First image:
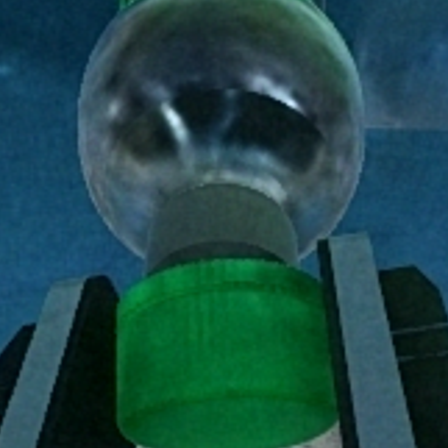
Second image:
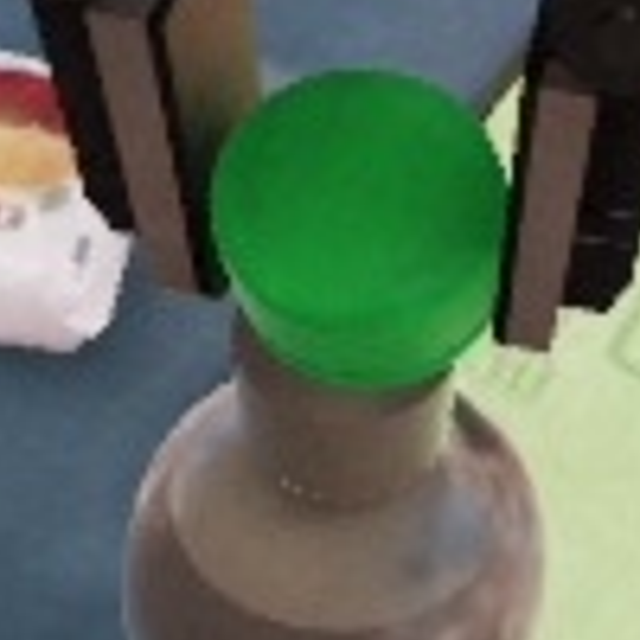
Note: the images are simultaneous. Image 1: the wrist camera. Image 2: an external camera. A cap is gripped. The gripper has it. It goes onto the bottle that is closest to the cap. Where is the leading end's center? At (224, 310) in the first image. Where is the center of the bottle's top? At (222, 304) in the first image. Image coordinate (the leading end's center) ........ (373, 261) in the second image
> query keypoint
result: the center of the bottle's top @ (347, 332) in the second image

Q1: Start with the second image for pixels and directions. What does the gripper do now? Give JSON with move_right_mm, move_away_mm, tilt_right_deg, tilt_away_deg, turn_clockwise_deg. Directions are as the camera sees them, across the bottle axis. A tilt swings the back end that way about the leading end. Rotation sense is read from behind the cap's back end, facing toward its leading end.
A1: {"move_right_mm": -2.6, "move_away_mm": -4.8, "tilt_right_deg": 6, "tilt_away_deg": 20, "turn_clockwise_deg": 0}
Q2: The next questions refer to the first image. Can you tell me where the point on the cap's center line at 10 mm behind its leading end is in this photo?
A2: (228, 375)
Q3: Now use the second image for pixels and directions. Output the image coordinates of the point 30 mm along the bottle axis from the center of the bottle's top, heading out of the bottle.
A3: (352, 128)
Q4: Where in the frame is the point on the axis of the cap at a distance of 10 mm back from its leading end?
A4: (365, 222)
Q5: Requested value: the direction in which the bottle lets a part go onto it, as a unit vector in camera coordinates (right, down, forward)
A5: [-0.16, 0.62, 0.77]
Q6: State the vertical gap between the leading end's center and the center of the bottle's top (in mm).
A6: 6.9
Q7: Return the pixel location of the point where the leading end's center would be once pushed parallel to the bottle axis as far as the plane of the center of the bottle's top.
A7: (371, 302)
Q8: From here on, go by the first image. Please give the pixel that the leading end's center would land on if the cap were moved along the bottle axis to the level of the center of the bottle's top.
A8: (224, 278)
